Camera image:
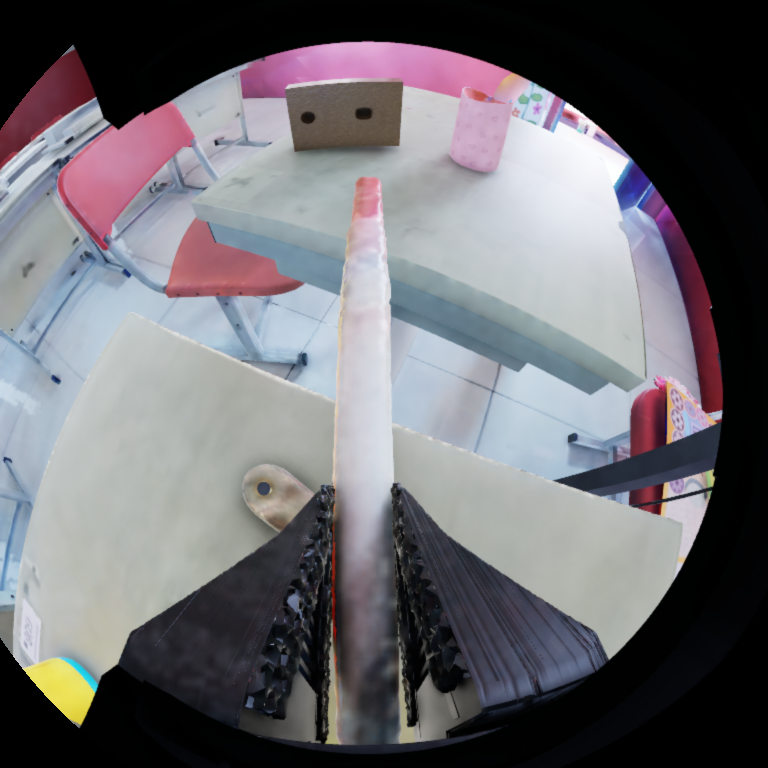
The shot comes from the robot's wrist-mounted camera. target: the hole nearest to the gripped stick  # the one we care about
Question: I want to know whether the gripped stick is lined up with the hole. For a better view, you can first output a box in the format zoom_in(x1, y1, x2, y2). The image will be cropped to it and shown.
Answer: zoom_in(230, 90, 430, 290)
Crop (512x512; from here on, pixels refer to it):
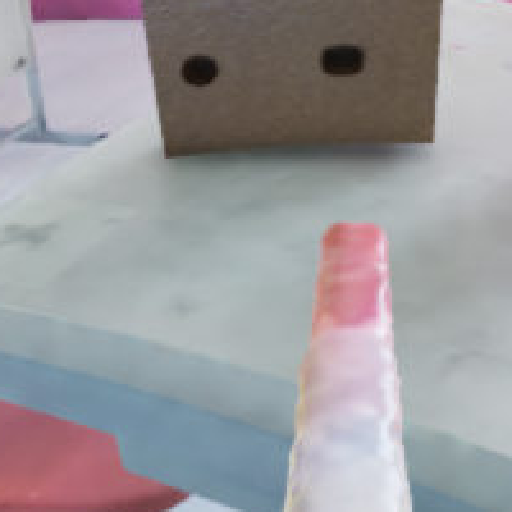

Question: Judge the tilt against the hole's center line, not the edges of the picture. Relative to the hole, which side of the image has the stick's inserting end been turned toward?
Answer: Right

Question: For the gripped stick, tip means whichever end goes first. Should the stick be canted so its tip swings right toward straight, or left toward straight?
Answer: Left

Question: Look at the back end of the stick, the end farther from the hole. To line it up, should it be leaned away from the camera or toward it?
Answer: Away

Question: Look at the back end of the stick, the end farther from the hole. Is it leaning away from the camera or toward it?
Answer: Toward it

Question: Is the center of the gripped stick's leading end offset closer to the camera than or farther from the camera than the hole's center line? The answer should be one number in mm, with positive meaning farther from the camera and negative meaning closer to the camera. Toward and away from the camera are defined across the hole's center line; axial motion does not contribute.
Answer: 0

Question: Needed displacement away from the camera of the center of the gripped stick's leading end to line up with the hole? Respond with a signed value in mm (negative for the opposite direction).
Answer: 0
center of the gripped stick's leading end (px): (354, 245)
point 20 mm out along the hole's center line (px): (342, 72)
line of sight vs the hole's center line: 18°

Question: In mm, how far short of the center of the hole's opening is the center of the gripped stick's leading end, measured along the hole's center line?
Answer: Can't tell exactly at this size: probably 178 to 221 mm. A closer look would settle it.
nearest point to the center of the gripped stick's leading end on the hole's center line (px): (355, 244)
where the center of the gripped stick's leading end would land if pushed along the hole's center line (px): (341, 60)
